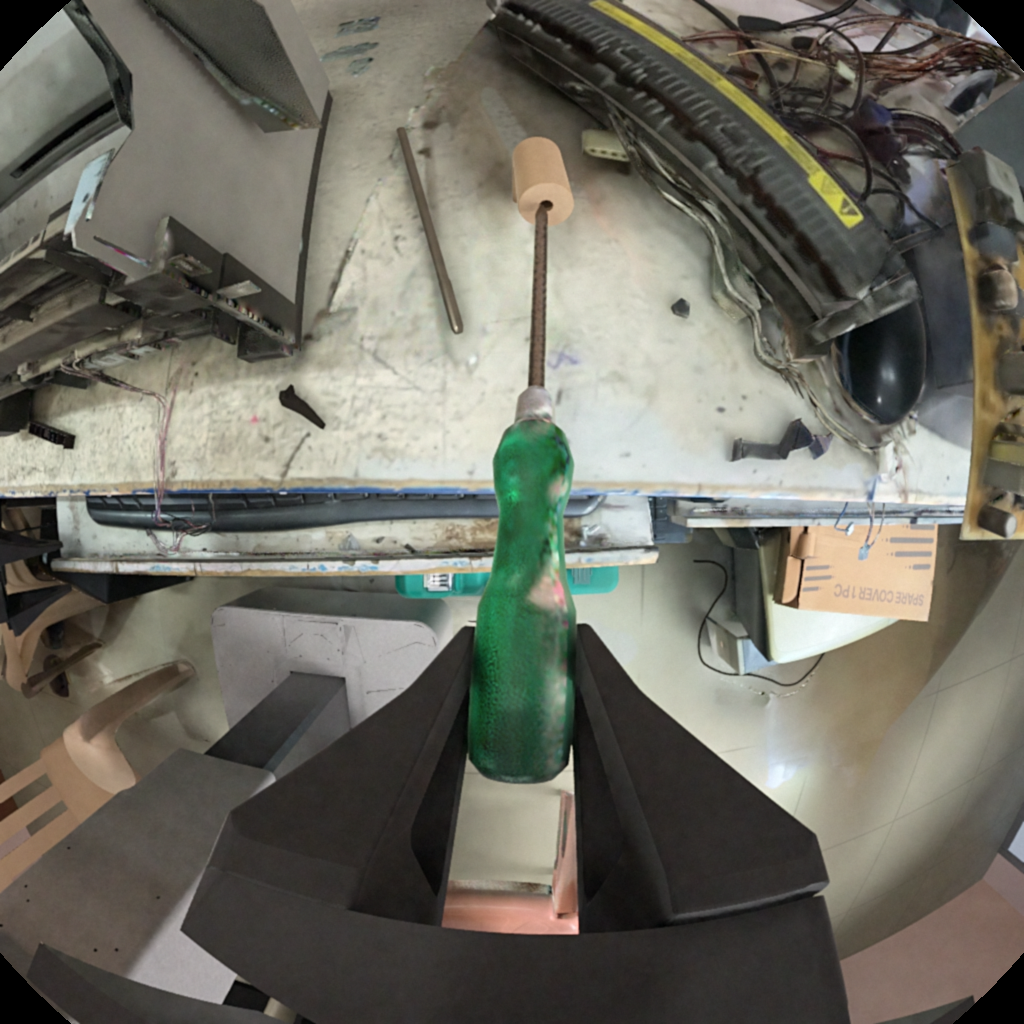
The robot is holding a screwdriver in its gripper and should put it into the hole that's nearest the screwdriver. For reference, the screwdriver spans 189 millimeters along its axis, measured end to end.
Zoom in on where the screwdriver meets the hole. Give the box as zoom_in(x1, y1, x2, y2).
zoom_in(480, 160, 580, 260)
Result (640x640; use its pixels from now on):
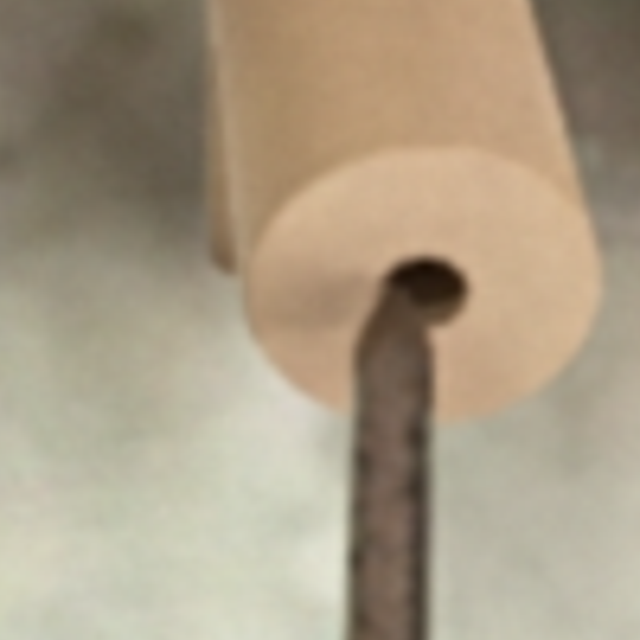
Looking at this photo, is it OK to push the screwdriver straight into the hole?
No. Tilt the screwdriver's back end 6° right, pivoting on its leading end. Move the screwdriver 1.7 mm right and 0.7 mm away from the camera. Then guide it straight in.
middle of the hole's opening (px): [422, 293]
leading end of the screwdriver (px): [395, 295]
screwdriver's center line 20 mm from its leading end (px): [391, 484]
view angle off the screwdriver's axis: 34°
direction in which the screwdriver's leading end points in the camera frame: [0.05, -0.95, 0.31]
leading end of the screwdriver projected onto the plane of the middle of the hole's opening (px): [393, 288]
